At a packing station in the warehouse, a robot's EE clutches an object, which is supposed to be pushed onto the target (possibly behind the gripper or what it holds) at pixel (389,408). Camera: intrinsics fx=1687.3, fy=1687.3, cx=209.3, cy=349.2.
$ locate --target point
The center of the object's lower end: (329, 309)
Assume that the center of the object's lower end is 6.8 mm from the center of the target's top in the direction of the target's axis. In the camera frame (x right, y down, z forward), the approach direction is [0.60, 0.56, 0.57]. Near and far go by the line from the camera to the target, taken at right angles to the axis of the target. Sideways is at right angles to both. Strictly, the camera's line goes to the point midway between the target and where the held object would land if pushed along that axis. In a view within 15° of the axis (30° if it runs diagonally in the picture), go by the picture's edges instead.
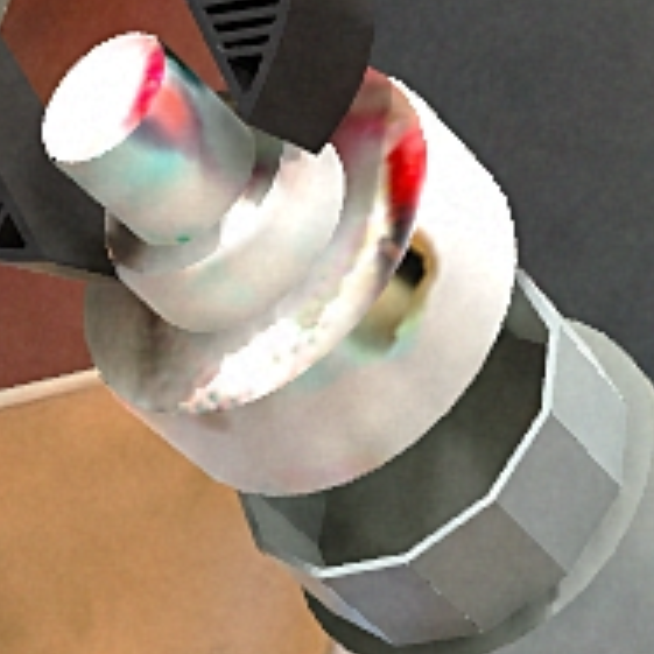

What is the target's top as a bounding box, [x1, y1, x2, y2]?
[238, 256, 558, 577]
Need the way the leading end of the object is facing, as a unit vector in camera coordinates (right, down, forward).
[0.58, 0.48, 0.66]
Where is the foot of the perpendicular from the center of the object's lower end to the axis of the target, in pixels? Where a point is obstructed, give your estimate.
(363, 382)
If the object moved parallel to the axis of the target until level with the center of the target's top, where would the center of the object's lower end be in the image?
(354, 334)
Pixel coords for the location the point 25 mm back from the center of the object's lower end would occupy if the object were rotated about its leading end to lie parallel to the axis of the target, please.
(230, 208)
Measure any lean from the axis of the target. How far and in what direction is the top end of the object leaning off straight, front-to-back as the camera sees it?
7° toward the camera
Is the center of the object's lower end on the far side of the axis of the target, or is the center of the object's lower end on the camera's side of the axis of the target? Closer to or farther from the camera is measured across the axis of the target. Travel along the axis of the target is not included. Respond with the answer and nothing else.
far side
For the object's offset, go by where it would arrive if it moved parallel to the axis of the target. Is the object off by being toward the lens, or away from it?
Away from the lens, 17.8 mm.
